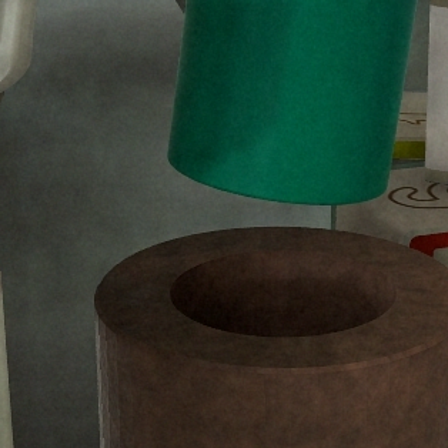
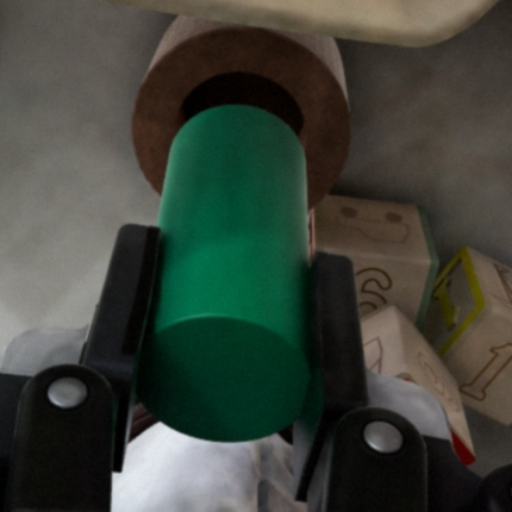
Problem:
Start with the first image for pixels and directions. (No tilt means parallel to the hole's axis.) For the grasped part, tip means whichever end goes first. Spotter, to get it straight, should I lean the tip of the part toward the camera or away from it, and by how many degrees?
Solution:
Away from the camera, 5°

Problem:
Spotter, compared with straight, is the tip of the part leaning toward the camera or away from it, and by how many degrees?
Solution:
Toward the camera, 5°

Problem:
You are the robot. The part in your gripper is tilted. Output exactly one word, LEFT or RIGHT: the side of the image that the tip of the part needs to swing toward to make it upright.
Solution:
RIGHT

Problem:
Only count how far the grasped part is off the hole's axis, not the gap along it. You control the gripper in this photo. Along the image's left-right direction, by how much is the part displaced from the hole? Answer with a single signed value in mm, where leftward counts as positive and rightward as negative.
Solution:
+0.8 mm

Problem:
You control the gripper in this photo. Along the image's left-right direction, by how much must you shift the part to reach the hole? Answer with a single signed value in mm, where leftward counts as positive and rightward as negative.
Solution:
-0.8 mm
